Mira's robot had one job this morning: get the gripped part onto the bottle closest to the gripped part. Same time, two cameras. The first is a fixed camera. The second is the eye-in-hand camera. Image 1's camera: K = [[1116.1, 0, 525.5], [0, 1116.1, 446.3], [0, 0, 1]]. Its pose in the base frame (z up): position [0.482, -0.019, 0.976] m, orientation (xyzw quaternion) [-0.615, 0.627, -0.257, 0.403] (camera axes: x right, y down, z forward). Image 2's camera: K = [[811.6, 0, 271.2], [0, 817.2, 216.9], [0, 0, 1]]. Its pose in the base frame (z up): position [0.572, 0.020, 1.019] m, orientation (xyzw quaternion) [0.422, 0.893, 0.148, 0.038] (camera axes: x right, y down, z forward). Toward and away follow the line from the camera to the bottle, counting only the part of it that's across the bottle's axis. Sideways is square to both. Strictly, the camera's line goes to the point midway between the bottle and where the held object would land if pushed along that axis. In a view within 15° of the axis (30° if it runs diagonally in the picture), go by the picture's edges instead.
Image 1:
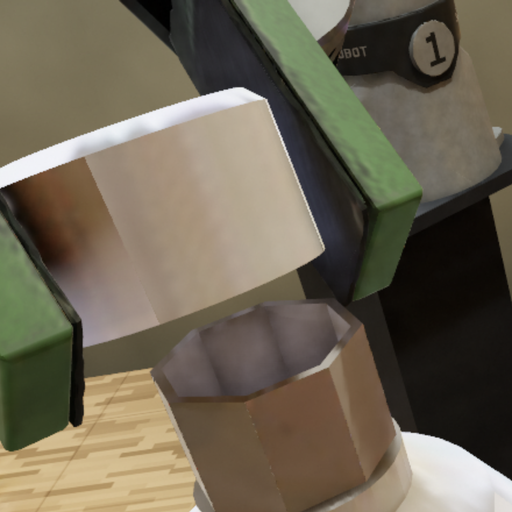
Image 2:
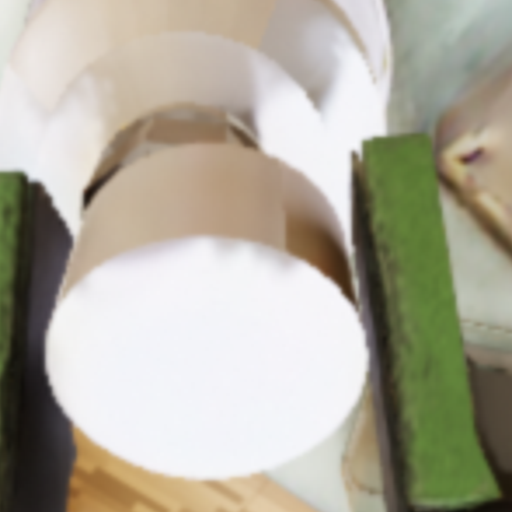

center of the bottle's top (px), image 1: x=255, y=347
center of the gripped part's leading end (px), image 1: x=195, y=296
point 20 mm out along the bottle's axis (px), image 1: x=200, y=199
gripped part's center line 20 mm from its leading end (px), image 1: x=124, y=133
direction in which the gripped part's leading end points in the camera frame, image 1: [0.32, 0.90, 0.31]
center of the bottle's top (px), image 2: x=178, y=240
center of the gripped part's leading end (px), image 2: x=213, y=263
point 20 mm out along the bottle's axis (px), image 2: x=168, y=299
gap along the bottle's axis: 0.0094 m
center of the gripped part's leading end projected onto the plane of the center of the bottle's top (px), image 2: x=213, y=238
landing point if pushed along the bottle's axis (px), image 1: x=222, y=363

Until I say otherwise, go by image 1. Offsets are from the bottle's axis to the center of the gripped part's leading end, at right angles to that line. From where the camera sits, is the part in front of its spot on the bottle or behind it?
in front

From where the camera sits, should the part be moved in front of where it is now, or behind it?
behind

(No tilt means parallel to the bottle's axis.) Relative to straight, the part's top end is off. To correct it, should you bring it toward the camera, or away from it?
toward

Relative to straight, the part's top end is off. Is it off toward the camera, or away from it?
away

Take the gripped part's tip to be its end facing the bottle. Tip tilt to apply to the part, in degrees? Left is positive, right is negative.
+2.5°

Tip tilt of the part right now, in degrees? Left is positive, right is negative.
-2.5°

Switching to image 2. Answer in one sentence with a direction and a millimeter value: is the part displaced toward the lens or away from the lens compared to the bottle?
It is displaced 0.7 mm toward the lens.

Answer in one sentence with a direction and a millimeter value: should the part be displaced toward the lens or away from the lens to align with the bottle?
It should be displaced 0.7 mm away from the lens.
